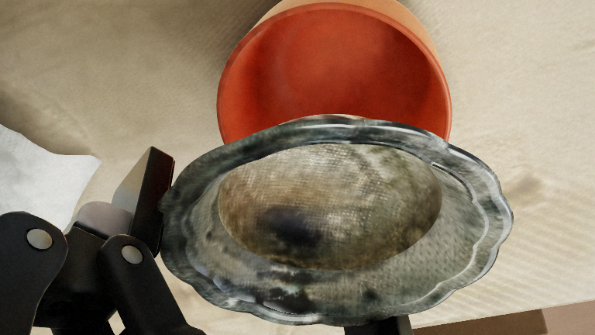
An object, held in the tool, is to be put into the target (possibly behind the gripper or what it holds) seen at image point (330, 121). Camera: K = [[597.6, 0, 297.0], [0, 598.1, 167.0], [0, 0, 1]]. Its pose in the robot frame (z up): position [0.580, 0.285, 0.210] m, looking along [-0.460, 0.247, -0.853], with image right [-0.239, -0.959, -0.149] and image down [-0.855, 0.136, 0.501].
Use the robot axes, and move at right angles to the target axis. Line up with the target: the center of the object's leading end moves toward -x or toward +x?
+x
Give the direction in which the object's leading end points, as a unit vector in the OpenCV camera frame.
[0.00, -0.74, 0.67]
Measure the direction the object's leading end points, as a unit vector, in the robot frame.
[0.33, 0.07, -0.94]
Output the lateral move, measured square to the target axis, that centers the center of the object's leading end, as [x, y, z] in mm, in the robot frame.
[4.3, 0.4, 0.0]
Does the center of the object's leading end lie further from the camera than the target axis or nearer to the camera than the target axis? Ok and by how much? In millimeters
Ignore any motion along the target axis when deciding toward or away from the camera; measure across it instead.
further, 3.8 mm
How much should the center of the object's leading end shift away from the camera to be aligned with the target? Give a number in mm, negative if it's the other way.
-3.8
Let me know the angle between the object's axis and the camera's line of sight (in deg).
48°
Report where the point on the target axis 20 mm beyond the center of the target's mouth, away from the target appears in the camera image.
(323, 151)
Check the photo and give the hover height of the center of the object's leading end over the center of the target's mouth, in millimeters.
20.1 mm
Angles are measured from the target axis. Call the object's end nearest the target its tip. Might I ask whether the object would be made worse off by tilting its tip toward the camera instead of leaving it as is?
Yes
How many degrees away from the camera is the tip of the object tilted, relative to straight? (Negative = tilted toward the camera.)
-16°
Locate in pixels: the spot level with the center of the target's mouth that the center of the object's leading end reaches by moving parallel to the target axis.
(334, 133)
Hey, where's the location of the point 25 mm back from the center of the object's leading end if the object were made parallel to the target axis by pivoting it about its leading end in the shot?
(317, 212)
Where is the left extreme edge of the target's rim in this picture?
(221, 97)
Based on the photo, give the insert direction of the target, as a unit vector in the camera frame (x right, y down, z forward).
[0.15, -0.50, 0.85]
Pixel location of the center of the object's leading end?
(328, 164)
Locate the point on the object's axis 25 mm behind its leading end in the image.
(331, 234)
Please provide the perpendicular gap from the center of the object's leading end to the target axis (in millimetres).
4.3 mm
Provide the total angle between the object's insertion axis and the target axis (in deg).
20°
